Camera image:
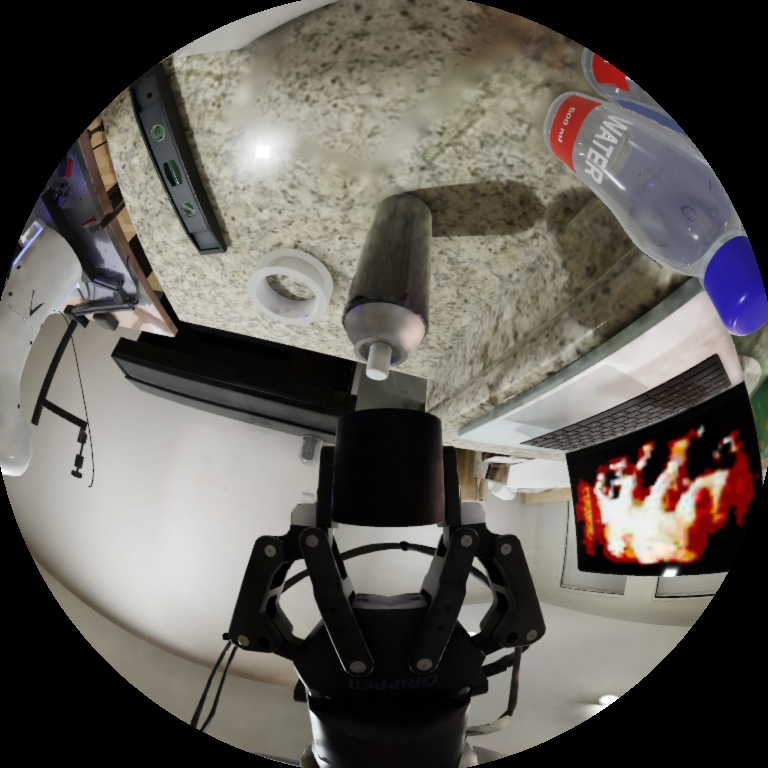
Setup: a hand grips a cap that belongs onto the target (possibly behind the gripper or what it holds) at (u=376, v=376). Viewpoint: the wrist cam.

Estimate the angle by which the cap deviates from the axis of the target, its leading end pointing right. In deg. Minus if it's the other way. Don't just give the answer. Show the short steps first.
Leading end at (389, 425)
30 mm back along its center line: (388, 486)
If it were straight, that would be at (381, 486)
The difference has a component of 7.3 px right
At about 2.16 px/mm, that's 7.3 / 2.16 = 3.4 mm
Its tail end leans asin(3.4 / 30) = 7° that way, so its leading end points left
Final answer: -7
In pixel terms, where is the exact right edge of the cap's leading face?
(439, 426)
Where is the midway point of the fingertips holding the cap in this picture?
(388, 447)
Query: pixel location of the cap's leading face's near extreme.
(393, 407)
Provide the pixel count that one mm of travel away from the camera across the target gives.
0.8
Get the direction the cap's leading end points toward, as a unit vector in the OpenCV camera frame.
[0.02, -0.91, 0.42]
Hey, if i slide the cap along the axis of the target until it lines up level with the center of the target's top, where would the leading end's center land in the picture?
(394, 379)
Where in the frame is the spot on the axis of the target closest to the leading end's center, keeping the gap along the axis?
(369, 421)
